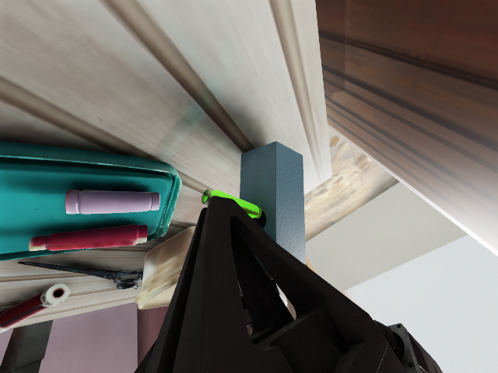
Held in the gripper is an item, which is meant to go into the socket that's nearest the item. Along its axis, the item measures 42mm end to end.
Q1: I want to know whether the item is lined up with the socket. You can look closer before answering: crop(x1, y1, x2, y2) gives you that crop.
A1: crop(210, 170, 310, 270)
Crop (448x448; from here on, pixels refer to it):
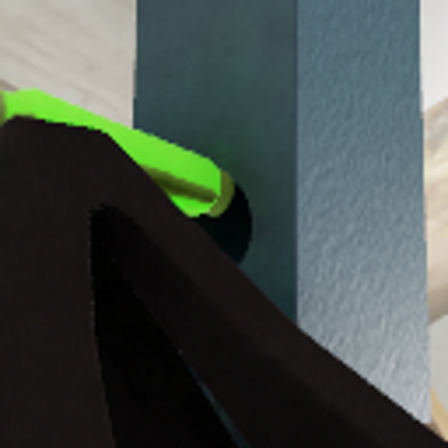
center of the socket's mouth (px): (216, 223)
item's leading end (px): (217, 193)
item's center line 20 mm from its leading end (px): (119, 161)
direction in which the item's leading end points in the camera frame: [0.73, 0.33, 0.60]
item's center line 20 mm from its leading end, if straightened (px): (119, 191)
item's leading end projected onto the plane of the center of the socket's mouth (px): (221, 193)
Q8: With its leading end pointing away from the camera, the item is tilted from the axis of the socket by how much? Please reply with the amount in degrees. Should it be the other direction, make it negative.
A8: -2
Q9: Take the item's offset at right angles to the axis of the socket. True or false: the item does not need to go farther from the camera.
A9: False
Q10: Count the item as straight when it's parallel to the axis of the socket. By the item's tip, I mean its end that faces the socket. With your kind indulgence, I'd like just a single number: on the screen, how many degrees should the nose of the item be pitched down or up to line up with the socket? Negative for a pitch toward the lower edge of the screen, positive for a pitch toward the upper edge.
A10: +12°
